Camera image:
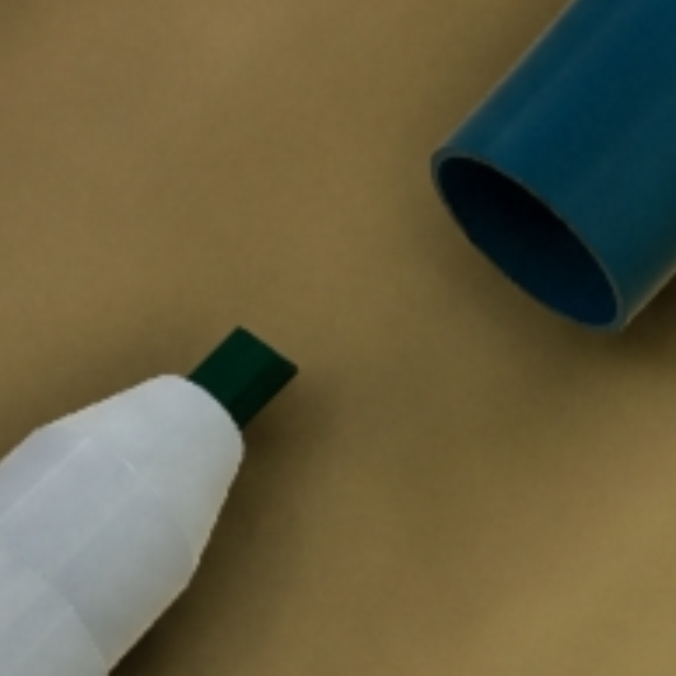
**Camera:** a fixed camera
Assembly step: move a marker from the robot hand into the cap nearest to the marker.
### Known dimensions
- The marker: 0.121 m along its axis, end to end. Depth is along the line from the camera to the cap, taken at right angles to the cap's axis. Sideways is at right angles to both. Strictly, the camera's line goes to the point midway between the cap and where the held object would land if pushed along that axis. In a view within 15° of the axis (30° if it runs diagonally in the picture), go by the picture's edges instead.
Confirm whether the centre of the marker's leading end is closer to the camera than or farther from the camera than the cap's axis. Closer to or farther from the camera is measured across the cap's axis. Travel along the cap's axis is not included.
farther

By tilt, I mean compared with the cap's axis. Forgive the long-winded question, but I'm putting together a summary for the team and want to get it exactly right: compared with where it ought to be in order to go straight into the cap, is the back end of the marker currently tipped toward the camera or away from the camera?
Toward

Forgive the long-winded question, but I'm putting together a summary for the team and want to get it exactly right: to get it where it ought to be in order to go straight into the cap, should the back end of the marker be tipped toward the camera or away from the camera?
Away

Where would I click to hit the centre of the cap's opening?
x=527, y=241

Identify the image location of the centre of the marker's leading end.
x=283, y=341

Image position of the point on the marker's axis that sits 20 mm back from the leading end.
x=56, y=571

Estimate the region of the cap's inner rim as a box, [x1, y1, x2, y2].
[438, 157, 615, 324]

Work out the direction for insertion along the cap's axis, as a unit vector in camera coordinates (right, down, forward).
[0.63, -0.70, 0.33]

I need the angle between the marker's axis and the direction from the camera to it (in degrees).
63°

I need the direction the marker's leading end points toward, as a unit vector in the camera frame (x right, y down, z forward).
[0.60, -0.65, 0.47]

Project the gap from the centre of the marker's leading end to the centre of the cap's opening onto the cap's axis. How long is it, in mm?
11.5 mm

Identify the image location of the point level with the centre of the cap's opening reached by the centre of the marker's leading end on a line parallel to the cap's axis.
x=415, y=200

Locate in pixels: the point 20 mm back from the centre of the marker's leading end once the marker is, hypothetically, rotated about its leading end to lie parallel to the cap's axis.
x=48, y=591

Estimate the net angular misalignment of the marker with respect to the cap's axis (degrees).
9°
